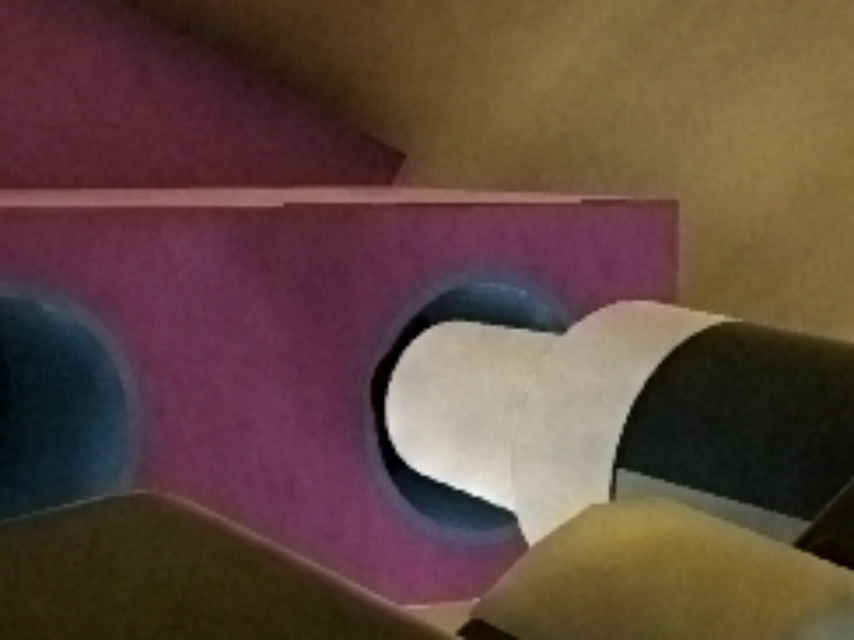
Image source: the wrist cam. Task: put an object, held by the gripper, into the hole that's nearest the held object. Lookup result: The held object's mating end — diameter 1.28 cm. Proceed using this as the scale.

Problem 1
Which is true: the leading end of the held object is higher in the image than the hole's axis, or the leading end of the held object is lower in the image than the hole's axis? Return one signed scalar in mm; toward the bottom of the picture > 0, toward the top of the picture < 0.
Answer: -0.6

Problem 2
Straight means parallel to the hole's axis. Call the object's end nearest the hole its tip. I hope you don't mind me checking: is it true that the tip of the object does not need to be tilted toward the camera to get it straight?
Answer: Yes

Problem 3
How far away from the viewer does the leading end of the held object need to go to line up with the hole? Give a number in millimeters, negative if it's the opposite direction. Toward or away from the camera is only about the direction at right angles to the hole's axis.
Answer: 12.1

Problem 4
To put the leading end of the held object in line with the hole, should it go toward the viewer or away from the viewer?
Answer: Away

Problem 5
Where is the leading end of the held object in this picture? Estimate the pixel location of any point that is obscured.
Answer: (389, 383)

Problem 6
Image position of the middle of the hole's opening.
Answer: (482, 407)

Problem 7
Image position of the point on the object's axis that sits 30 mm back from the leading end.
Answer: (709, 469)

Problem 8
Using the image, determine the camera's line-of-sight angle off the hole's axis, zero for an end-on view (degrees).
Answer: 34 degrees

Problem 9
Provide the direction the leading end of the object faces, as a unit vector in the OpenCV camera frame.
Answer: [-0.60, -0.16, 0.79]

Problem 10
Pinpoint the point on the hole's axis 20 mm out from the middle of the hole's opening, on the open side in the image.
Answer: (650, 437)

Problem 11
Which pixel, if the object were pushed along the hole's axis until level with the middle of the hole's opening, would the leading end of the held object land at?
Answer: (341, 374)
